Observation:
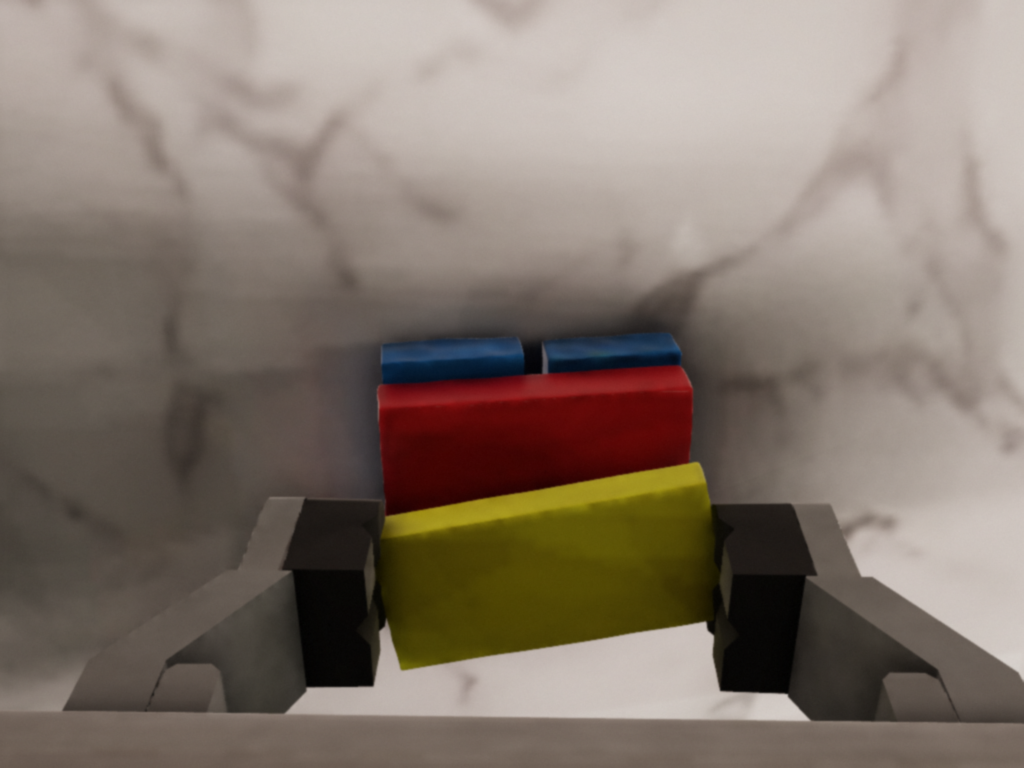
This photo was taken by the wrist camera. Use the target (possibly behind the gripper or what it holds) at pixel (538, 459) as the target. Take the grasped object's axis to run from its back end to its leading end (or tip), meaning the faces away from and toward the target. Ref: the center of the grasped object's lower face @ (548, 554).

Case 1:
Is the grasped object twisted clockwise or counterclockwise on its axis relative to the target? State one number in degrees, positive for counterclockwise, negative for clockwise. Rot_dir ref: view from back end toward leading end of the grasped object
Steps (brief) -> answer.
Across its leading end, its midline runs from (389, 581) to (710, 527)
Matched to the target, that would run from (385, 556) to (712, 553)
So it's rolled about 10° counterclockwise
Answer: 10
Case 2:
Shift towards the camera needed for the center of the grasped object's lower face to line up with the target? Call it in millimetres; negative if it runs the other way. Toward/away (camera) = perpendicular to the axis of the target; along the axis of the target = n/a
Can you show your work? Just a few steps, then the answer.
Leading end at (548, 554), target at (538, 459)
Gap along the axis ≈ 12.0 mm
Pushed straight on, it lands at (536, 504)
Its miss has a component of 43.3 px farther from the camera
Scale that way ≈ 6.0 px/mm
Offset = 43.3 / 6.0 = 7.2 mm
Answer: 7.2
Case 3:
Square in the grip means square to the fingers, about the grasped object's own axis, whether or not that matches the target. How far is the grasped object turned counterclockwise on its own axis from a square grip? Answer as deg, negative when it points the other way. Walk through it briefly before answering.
Across its leading end, its midline runs from (389, 581) to (710, 527)
Square in the fingers, that would run from (385, 553) to (712, 556)
So it's rolled about 11° counterclockwise
Answer: 11
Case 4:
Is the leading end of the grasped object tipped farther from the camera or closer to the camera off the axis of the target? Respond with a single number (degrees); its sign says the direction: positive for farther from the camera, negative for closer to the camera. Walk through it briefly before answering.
Leading end at (548, 554)
10 mm back along its center line: (548, 593)
If it were straight, that would be at (559, 602)
The difference has a component of 10.8 px closer to the camera
At about 6.38 px/mm, that's 10.8 / 6.38 = 1.7 mm
Its back end leans asin(1.7 / 10) = 10° that way, so its leading end points farther from the camera
Answer: 10
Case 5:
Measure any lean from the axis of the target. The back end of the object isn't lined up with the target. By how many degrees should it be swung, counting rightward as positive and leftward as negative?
+6°
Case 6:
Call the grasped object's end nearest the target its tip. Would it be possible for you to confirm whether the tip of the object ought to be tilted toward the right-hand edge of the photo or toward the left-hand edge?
It ought to be tilted toward the left-hand edge.
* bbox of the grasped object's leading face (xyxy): [372, 460, 721, 643]
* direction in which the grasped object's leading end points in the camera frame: [0.02, -0.33, 0.94]
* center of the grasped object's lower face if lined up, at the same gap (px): (550, 507)
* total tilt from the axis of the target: 11 deg
